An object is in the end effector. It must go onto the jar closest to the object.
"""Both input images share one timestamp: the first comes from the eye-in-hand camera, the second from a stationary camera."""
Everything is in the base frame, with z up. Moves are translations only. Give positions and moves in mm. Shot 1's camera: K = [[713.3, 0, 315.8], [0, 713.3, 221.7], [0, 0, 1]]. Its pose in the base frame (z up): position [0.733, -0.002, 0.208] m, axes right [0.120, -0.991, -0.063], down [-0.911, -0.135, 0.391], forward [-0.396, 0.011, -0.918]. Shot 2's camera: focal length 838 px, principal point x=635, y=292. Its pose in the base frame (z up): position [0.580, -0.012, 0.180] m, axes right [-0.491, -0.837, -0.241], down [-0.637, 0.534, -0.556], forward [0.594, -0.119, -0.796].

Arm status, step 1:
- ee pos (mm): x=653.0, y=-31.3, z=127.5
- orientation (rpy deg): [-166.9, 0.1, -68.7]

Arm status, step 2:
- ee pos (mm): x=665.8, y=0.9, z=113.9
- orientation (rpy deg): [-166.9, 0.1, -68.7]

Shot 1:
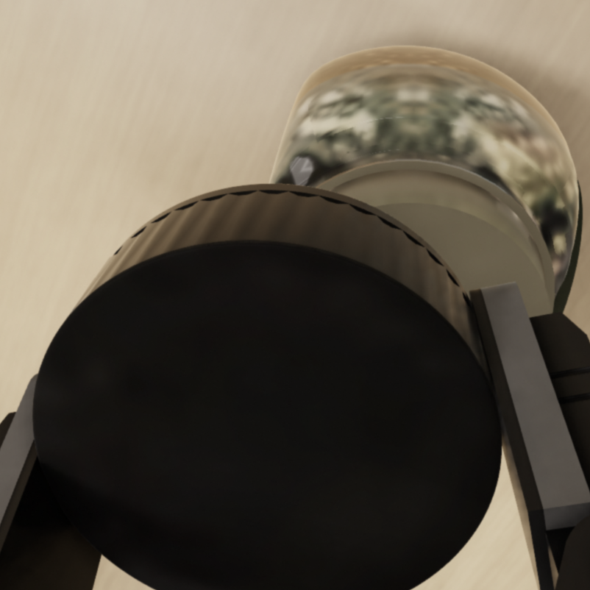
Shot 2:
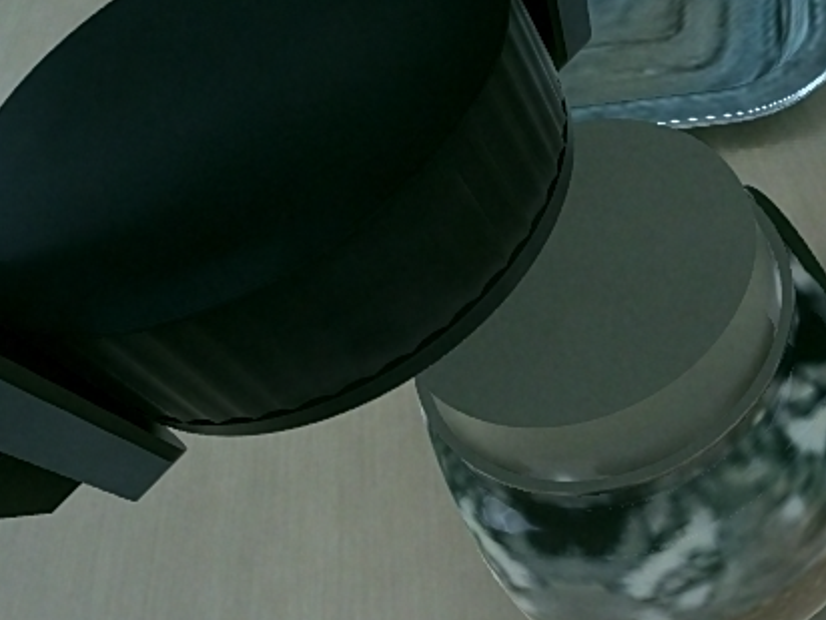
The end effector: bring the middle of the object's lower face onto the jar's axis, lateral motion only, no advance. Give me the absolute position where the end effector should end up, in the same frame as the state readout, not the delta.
x=660.0, y=-21.4, z=113.9
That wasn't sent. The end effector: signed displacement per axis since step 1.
x=12.8, y=32.2, z=-13.6
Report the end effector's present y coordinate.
0.9
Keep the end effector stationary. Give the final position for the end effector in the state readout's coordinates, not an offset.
x=665.8, y=0.9, z=113.9
